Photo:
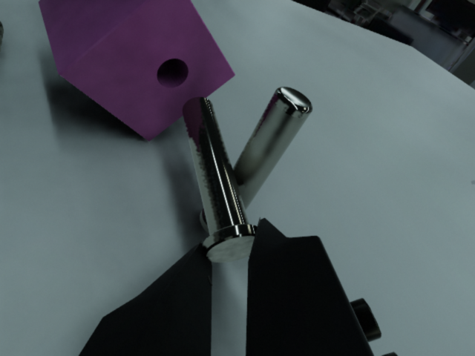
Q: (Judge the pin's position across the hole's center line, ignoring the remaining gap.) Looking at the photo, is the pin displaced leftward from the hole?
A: No
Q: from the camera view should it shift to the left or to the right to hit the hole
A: to the left
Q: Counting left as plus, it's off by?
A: -1.0 mm
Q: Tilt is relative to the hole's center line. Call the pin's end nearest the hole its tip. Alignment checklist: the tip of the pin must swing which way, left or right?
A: left
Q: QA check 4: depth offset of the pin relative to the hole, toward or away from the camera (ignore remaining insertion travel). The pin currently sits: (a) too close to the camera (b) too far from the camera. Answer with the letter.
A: b
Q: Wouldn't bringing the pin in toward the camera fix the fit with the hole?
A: Yes
